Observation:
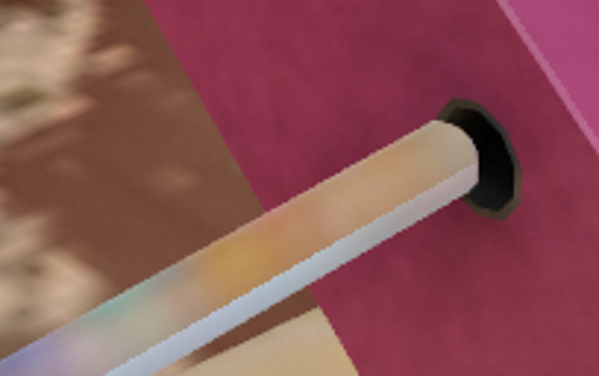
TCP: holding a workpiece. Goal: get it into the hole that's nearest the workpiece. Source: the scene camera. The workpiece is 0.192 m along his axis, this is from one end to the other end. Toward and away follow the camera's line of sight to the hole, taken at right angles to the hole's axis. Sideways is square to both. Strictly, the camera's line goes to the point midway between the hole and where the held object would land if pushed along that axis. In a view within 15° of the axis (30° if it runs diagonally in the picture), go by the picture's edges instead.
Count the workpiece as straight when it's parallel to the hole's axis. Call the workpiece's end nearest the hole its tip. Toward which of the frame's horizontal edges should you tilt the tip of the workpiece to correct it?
Toward the bottom edge

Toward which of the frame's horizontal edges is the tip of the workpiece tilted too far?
Toward the top edge

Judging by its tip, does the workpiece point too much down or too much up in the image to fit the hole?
up

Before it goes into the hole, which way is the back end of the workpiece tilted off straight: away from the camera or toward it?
The back end is tilted 4° away from the camera.

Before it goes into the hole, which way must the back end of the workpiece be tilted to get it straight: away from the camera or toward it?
The back end must be tilted 4° toward the camera.

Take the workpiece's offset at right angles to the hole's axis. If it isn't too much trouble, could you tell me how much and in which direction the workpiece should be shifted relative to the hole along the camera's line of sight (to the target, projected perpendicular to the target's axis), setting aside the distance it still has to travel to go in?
1.0 mm away from the camera

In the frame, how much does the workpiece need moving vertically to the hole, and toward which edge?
1.3 mm, toward the bottom edge

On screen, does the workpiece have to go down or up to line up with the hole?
Down

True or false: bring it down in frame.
True
